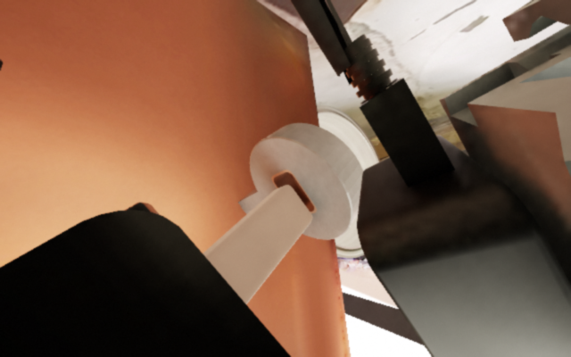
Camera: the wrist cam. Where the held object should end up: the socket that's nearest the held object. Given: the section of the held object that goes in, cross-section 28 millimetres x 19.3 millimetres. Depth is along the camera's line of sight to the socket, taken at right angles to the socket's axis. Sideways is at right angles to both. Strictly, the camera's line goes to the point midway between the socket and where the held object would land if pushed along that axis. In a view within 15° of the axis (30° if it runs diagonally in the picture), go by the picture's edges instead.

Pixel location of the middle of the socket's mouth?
(292, 194)
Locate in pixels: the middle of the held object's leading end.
(295, 202)
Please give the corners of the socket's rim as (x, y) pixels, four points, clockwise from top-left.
(271, 178), (289, 170), (316, 210), (295, 213)
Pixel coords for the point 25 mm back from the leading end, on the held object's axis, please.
(269, 229)
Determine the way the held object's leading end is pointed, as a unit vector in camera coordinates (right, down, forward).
[0.60, -0.53, 0.60]
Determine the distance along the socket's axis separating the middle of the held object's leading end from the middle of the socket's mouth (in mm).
2.1
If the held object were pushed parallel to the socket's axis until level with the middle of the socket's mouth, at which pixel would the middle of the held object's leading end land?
(296, 200)
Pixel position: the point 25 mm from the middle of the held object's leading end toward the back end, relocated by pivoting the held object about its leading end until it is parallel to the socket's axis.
(269, 229)
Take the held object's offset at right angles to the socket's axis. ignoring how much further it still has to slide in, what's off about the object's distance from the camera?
it's too far
